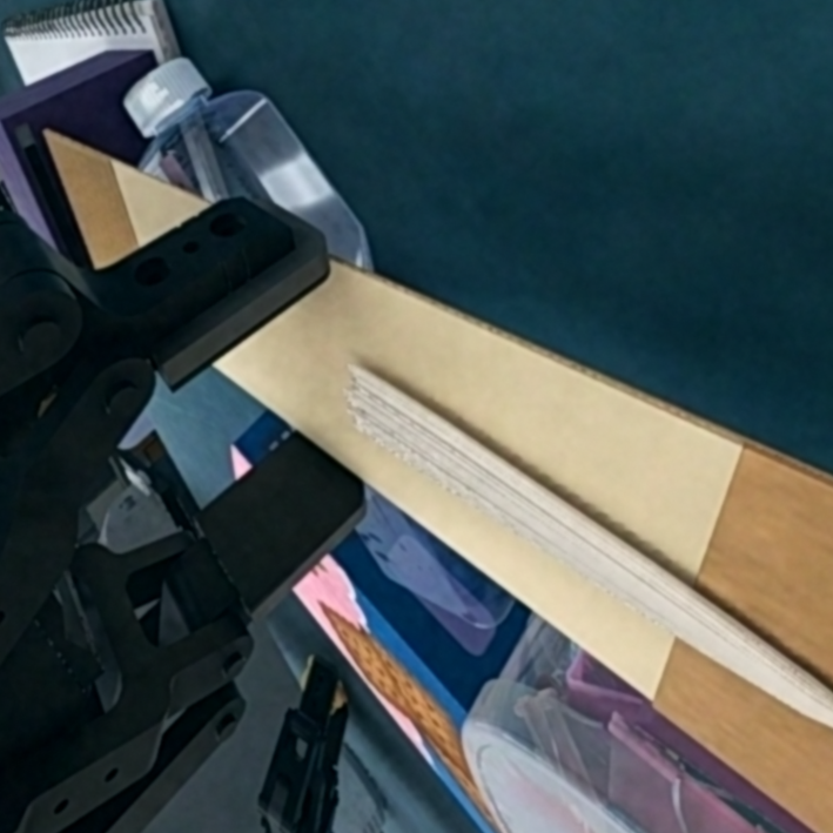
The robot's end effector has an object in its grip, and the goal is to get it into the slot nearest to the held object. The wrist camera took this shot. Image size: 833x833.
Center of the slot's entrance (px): (64, 227)
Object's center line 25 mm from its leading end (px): (112, 233)
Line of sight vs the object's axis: 38°
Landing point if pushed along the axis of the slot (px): (64, 202)
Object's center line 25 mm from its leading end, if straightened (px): (103, 227)
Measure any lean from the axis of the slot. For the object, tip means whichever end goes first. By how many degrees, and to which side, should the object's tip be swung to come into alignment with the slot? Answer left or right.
8 degrees, right
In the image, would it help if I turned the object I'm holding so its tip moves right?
Yes
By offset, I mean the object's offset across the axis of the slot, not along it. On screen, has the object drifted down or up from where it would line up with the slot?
Up
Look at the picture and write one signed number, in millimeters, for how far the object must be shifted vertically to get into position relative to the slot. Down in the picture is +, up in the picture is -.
+10.0 mm
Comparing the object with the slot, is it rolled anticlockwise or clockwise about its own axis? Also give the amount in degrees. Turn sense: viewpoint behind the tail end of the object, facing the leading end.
1° anticlockwise
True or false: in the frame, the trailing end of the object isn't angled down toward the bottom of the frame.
False
